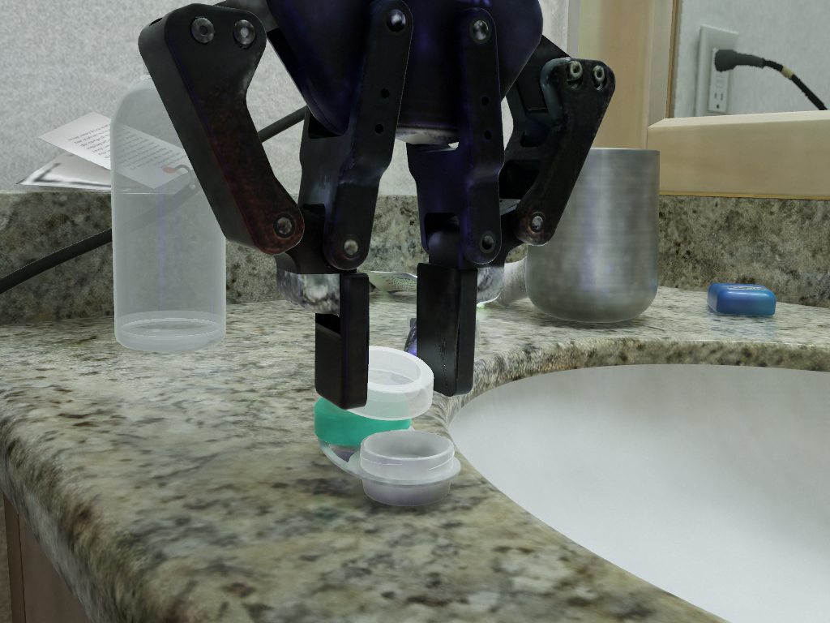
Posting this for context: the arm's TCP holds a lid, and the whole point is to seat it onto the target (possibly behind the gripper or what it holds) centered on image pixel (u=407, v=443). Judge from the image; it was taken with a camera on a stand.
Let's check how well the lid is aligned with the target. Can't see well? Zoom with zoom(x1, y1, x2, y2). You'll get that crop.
zoom(270, 350, 490, 570)
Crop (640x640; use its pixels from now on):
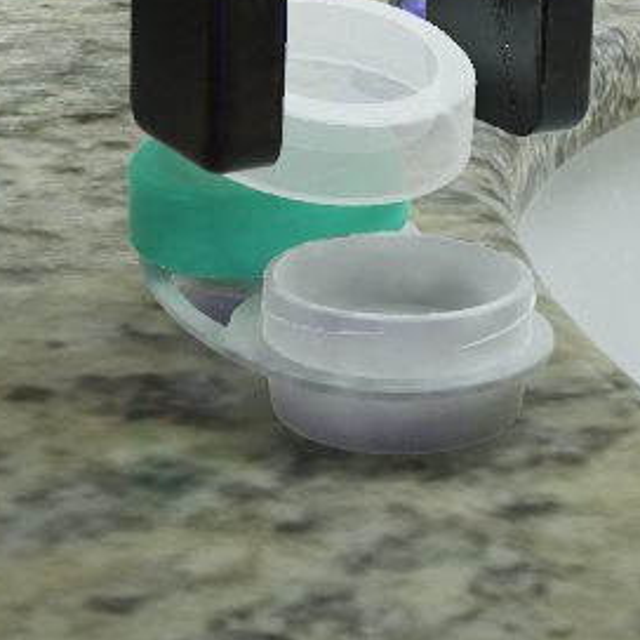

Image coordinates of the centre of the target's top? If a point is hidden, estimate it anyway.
(398, 272)

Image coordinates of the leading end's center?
(319, 126)

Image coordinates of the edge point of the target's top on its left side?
(261, 271)

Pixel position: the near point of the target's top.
(400, 319)

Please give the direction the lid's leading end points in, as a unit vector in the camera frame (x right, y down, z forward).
[-0.16, 0.91, 0.38]

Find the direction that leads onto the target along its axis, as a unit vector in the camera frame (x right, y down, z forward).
[-0.02, 0.99, 0.16]

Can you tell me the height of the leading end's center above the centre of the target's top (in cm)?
1.17

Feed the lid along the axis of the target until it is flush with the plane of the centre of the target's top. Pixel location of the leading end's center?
(318, 235)

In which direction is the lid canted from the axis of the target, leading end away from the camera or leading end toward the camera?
Away

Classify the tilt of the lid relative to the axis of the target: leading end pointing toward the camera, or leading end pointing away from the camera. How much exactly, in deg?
13.5° away

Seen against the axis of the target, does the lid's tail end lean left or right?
Right

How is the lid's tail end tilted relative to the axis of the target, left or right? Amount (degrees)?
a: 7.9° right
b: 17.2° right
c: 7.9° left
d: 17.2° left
a

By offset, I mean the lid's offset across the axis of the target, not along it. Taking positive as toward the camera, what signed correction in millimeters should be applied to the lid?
+11.8 mm
